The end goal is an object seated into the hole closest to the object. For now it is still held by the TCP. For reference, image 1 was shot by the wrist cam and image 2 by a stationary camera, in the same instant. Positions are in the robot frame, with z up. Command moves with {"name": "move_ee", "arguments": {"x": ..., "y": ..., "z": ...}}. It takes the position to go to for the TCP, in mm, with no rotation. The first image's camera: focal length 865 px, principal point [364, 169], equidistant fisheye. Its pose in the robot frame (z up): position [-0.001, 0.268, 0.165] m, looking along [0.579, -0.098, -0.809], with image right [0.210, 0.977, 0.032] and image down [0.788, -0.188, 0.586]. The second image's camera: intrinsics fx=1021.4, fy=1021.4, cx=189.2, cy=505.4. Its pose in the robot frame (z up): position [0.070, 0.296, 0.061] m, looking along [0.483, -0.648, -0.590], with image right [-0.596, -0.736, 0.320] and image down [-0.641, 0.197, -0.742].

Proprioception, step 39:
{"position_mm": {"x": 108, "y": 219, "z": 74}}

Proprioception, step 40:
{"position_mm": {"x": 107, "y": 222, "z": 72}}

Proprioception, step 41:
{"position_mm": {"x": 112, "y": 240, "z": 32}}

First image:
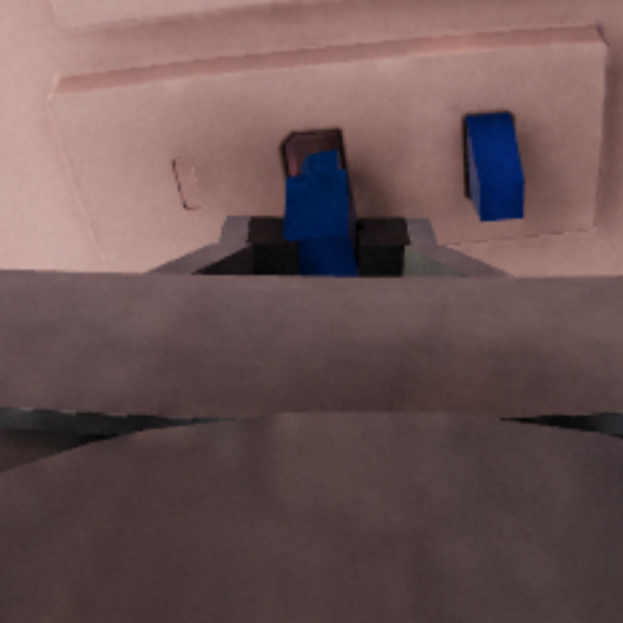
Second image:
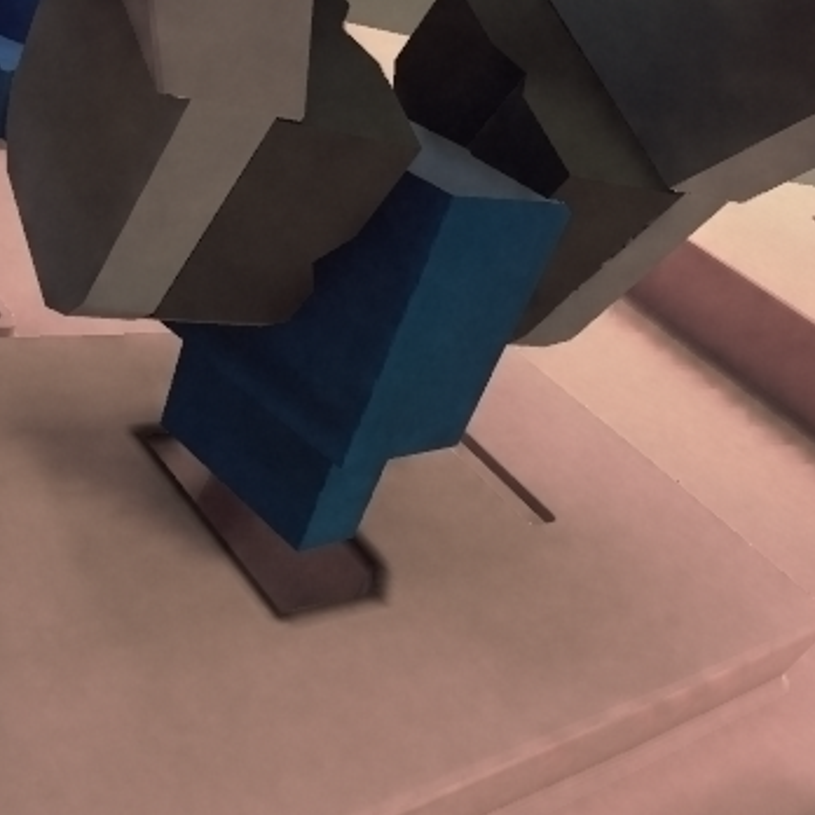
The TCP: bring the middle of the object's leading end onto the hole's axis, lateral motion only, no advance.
{"name": "move_ee", "arguments": {"x": 112, "y": 238, "z": 32}}
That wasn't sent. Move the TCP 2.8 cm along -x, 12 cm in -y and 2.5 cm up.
{"name": "move_ee", "arguments": {"x": 84, "y": 120, "z": 57}}
